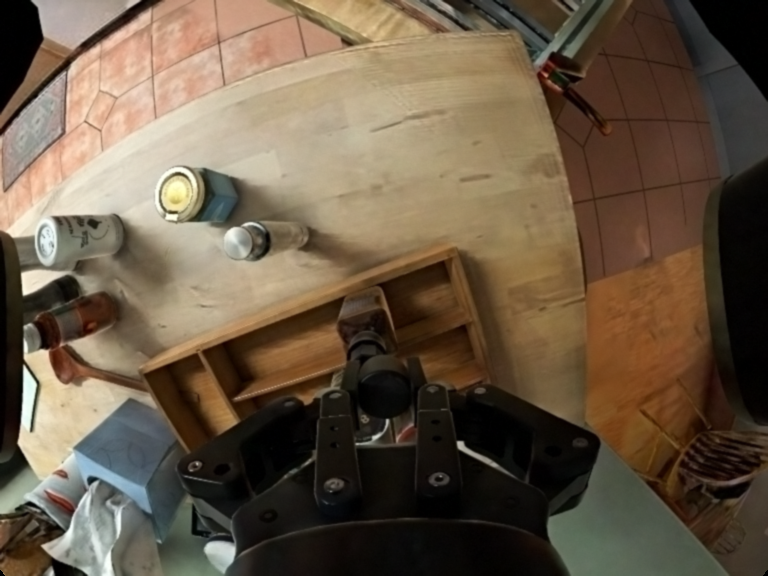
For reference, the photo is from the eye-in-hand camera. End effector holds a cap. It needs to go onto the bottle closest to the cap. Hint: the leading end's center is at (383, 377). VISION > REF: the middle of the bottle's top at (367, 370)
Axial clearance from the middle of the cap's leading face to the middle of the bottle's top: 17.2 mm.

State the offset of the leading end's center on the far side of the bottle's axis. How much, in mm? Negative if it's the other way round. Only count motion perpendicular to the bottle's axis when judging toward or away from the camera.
-3.8
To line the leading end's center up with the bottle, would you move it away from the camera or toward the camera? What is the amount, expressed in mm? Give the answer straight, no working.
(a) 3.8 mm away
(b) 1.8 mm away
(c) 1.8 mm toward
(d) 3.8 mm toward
a
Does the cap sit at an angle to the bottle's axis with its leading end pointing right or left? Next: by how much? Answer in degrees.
1° right
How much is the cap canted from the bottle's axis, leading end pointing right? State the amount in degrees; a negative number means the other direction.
+1
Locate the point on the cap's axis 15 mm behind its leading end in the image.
(384, 390)
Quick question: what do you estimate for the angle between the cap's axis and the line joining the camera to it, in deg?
26
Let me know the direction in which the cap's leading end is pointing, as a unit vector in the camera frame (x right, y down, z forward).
[-0.03, -0.18, 0.98]
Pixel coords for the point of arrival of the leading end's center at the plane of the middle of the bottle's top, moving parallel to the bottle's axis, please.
(382, 364)
